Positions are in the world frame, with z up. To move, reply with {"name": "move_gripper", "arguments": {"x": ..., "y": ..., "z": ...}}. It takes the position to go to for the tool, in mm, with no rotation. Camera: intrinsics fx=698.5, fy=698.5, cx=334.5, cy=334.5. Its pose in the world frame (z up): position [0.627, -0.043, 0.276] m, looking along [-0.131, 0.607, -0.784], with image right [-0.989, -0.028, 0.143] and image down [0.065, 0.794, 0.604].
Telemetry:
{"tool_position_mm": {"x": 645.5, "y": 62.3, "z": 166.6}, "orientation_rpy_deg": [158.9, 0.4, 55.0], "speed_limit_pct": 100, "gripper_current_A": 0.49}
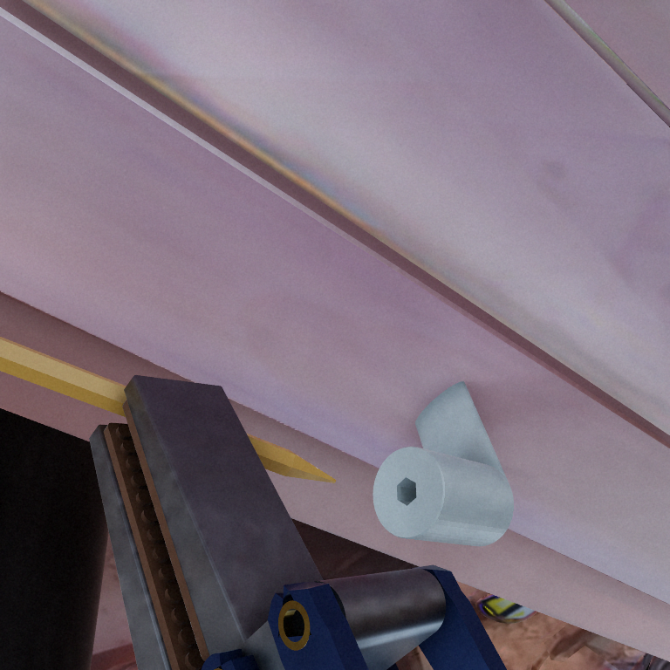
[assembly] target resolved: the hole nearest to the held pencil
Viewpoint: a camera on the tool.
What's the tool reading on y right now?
62.3
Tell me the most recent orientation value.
[158.9, 0.4, 55.0]
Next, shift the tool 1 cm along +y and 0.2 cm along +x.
{"name": "move_gripper", "arguments": {"x": 647.5, "y": 72.3, "z": 166.6}}
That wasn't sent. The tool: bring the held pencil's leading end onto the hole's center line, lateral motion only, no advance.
{"name": "move_gripper", "arguments": {"x": 642.9, "y": 60.0, "z": 168.8}}
